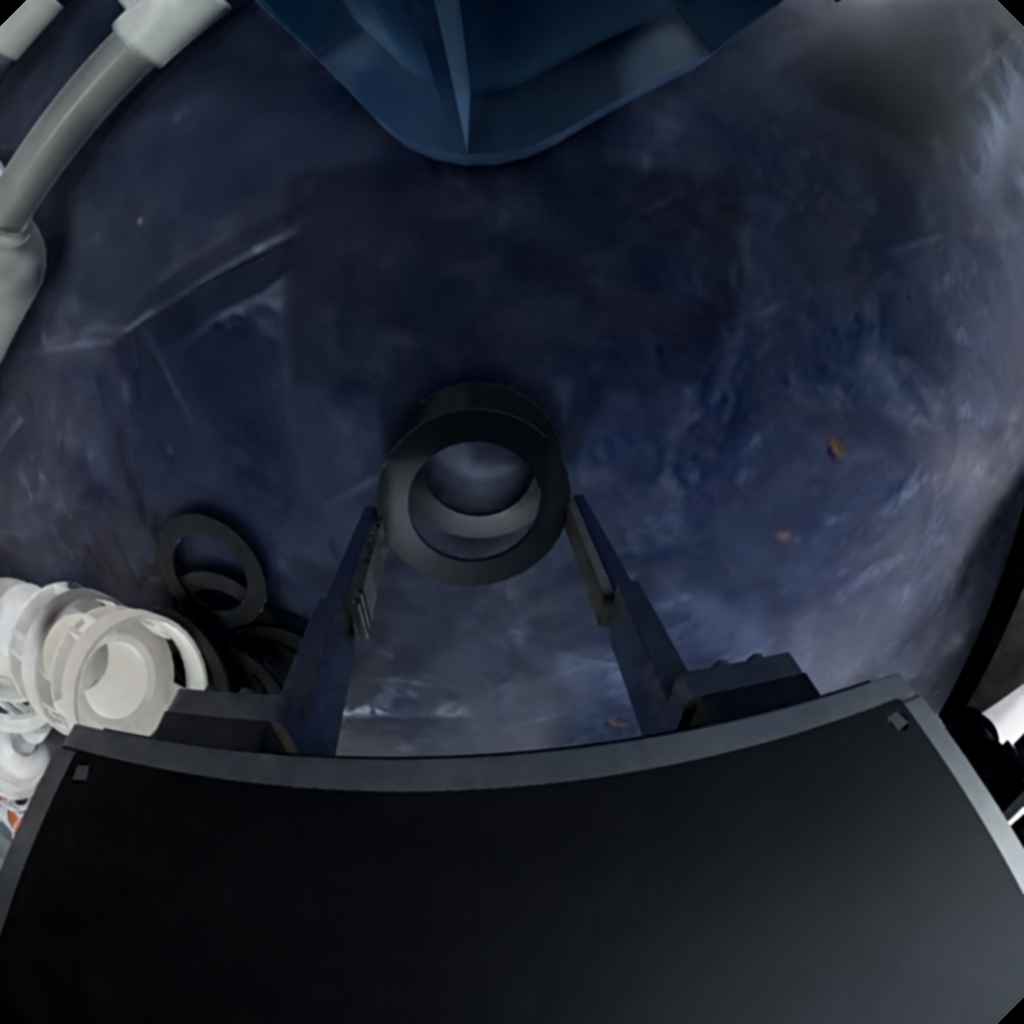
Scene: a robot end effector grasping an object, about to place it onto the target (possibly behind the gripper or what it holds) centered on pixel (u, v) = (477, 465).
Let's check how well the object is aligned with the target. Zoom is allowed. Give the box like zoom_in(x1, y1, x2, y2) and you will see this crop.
zoom_in(280, 280, 660, 660)
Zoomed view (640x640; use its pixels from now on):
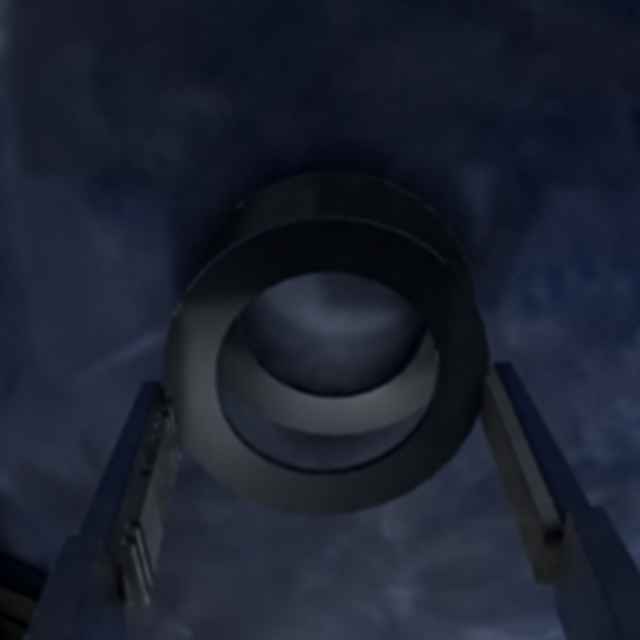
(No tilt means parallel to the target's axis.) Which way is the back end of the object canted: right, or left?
It's canted right.
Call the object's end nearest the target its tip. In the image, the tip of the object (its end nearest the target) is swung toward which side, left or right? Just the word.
left
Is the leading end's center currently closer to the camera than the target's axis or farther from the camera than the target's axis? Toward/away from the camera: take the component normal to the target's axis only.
farther
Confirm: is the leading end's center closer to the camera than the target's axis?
no
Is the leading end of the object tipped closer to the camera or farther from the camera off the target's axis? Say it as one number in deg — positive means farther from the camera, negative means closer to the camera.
+1
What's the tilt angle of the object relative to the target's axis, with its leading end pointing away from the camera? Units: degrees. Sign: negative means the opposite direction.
+1
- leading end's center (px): (327, 374)
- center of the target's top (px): (332, 313)
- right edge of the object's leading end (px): (485, 380)
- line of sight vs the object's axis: 26°
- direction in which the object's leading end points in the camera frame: [-0.13, -0.45, 0.88]
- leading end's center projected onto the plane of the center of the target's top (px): (331, 320)
